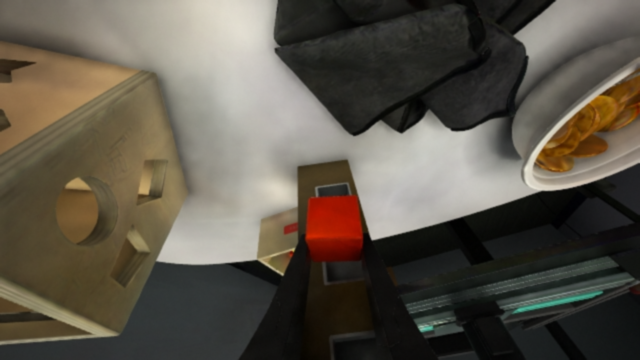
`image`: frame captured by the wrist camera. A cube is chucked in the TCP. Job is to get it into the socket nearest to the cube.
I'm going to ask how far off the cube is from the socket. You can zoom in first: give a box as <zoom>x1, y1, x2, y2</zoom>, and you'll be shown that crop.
<zoom>280, 200, 400, 320</zoom>
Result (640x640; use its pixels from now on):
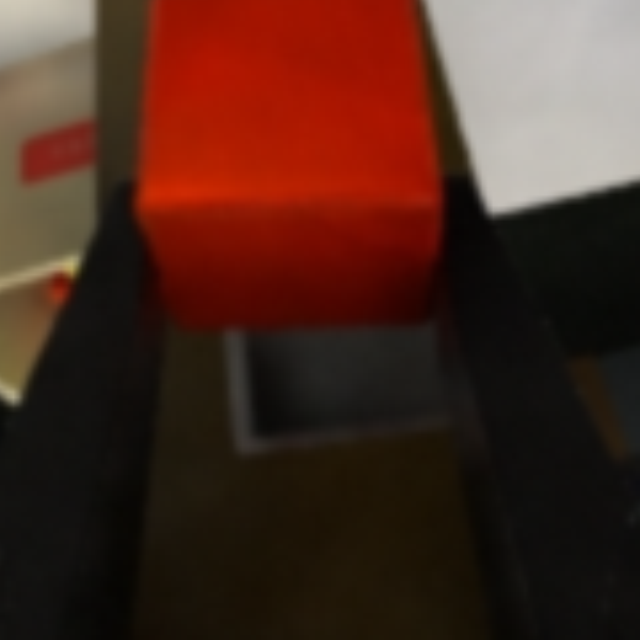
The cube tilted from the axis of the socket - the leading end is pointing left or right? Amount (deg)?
0°
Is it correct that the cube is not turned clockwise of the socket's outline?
No
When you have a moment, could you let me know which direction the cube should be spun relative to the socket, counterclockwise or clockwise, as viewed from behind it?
Counterclockwise
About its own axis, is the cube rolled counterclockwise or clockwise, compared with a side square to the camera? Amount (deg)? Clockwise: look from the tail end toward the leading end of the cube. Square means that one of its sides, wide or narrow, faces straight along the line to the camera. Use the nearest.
4° clockwise
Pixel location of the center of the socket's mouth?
[345, 313]
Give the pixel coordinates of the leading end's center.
[297, 215]
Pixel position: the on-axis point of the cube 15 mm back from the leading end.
[290, 151]
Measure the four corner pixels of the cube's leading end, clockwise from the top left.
[183, 120], [407, 112], [433, 328], [172, 333]
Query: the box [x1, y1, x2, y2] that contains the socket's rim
[227, 203, 481, 439]
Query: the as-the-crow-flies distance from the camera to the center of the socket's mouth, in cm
16.5 cm
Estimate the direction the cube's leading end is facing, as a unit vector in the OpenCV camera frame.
[0.11, 0.70, 0.71]
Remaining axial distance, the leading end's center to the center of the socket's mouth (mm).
30.7 mm
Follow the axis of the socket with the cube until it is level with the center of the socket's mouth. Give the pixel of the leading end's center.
[309, 319]
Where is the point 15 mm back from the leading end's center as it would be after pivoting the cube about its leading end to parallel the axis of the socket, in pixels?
[290, 151]
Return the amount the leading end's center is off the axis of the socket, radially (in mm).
5.2
